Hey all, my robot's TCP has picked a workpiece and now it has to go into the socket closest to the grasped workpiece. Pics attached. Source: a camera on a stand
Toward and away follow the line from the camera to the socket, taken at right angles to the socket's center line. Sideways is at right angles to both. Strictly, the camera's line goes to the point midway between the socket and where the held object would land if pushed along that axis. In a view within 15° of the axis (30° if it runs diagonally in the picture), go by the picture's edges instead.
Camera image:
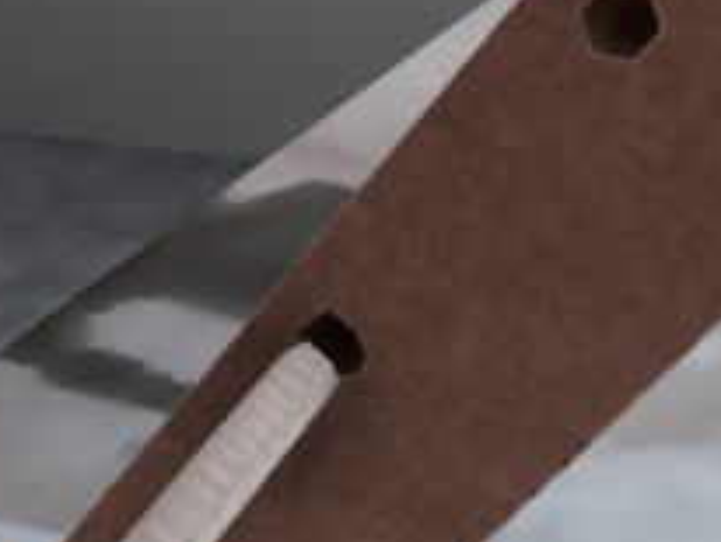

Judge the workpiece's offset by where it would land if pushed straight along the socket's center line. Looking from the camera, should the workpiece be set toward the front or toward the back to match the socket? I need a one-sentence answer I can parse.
It should be set toward the front.
